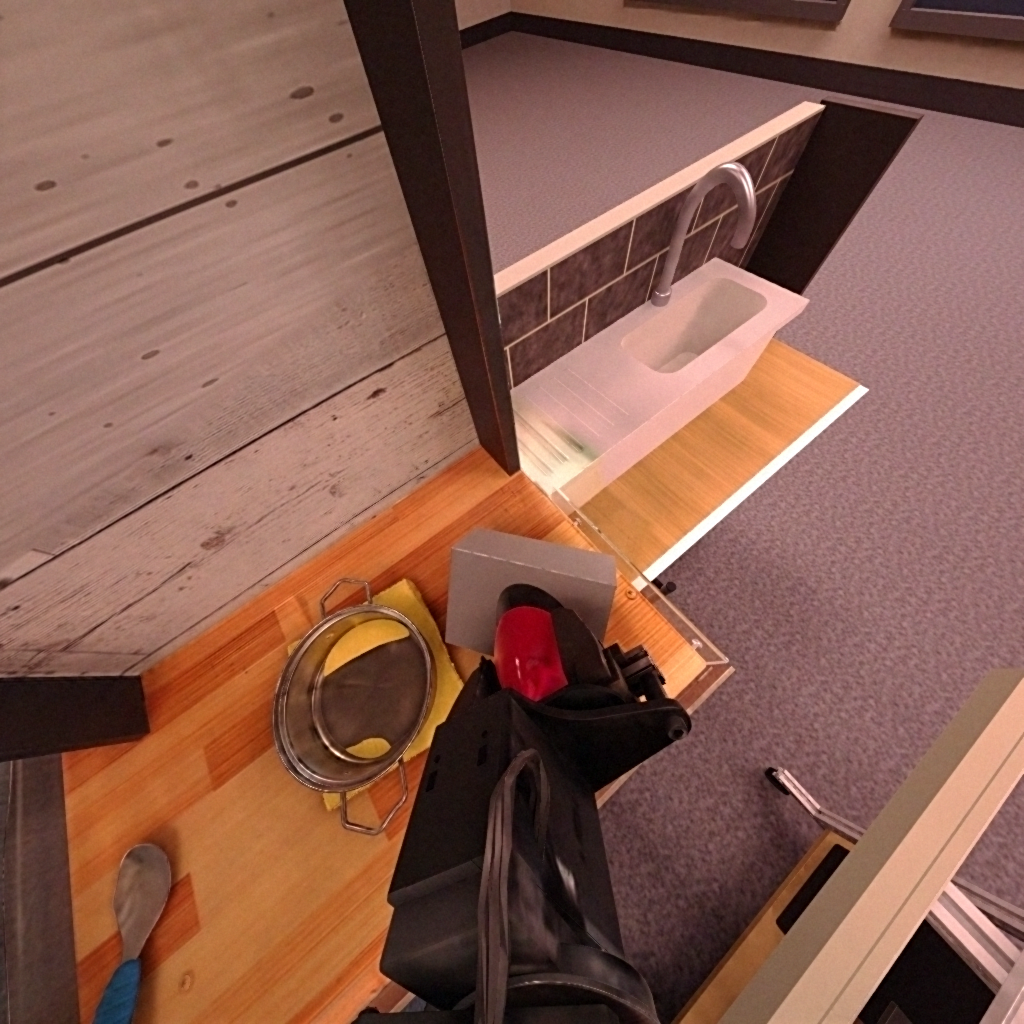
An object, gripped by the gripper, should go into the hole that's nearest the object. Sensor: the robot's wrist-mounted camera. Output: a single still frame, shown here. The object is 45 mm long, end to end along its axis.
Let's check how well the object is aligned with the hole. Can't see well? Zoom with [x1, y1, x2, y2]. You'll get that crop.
[430, 530, 650, 750]
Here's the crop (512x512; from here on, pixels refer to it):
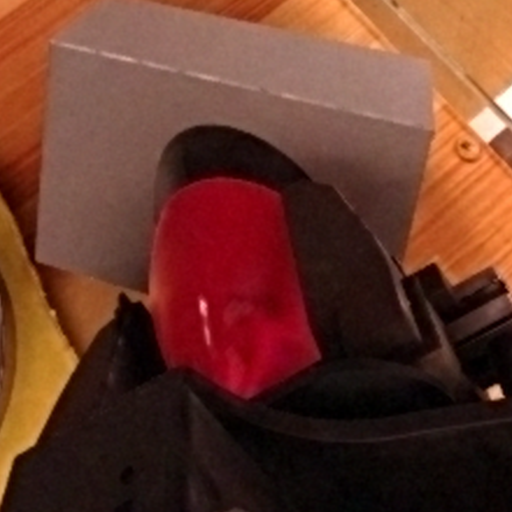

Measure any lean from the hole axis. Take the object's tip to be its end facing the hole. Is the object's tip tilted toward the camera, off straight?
No.

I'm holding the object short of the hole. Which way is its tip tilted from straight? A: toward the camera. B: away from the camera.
B

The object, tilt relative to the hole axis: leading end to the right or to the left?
Left

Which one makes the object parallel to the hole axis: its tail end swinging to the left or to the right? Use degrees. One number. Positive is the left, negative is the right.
+13

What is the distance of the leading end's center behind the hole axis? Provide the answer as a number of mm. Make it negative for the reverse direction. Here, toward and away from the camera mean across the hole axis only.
+4.3

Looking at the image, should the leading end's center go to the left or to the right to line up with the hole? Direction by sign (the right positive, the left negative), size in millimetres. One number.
-4.4
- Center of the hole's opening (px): x=233, y=210
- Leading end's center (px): x=235, y=259
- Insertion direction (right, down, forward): [0.27, -0.25, 0.93]
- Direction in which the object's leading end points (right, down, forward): [0.03, -0.26, 0.96]
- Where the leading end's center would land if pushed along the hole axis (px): x=245, y=231
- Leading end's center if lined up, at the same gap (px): x=222, y=236
